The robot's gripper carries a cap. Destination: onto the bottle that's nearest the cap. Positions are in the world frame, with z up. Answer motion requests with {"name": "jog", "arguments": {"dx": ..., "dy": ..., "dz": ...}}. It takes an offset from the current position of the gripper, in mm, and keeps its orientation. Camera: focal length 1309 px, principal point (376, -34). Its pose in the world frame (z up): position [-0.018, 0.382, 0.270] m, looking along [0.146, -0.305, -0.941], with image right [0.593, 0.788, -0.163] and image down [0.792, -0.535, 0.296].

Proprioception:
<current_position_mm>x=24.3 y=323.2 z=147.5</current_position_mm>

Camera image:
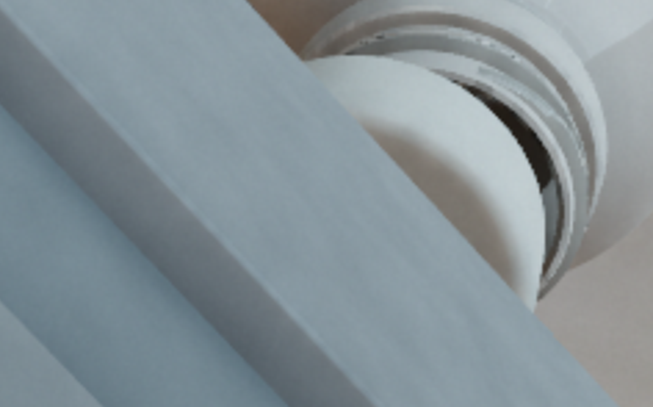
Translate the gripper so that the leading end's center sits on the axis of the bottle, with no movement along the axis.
{"name": "jog", "arguments": {"dx": 2.9, "dy": 4.7, "dz": 0.0}}
